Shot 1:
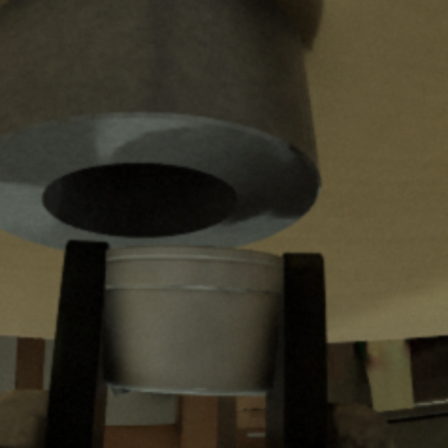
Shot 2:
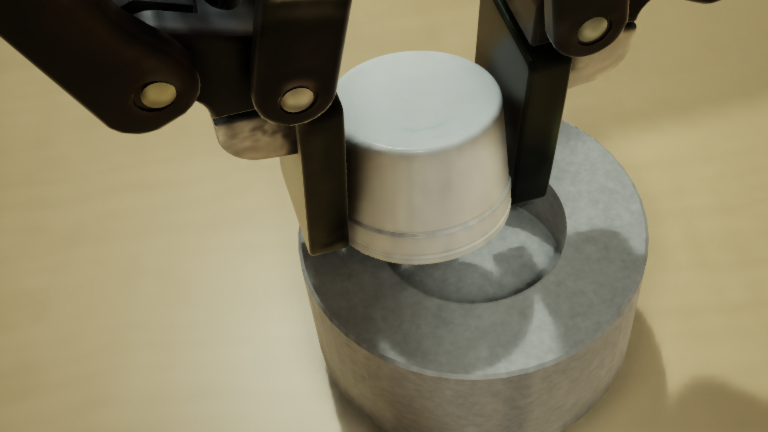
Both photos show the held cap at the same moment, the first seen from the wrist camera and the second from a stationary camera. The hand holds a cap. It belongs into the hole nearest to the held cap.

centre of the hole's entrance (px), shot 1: [140, 205]
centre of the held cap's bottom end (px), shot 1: [194, 259]
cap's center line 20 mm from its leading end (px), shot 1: [188, 370]
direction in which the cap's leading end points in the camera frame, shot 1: [0.06, -0.92, 0.39]
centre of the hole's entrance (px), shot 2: [470, 223]
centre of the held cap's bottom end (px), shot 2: [419, 202]
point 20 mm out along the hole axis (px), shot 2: [470, 154]
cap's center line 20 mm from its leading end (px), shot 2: [414, 112]
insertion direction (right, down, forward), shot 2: [0.07, 0.61, 0.79]
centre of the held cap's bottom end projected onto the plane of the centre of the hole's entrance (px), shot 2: [422, 236]
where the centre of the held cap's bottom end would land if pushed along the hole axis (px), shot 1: [192, 205]

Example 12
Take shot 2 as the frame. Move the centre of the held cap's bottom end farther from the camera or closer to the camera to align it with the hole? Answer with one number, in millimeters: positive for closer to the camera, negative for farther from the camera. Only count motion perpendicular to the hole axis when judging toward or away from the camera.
-3

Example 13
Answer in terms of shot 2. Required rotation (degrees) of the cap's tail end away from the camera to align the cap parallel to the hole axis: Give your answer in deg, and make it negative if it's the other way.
-10

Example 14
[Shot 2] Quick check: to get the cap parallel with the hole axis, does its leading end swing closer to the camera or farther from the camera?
farther

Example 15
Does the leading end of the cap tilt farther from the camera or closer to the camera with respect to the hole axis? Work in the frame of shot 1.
closer
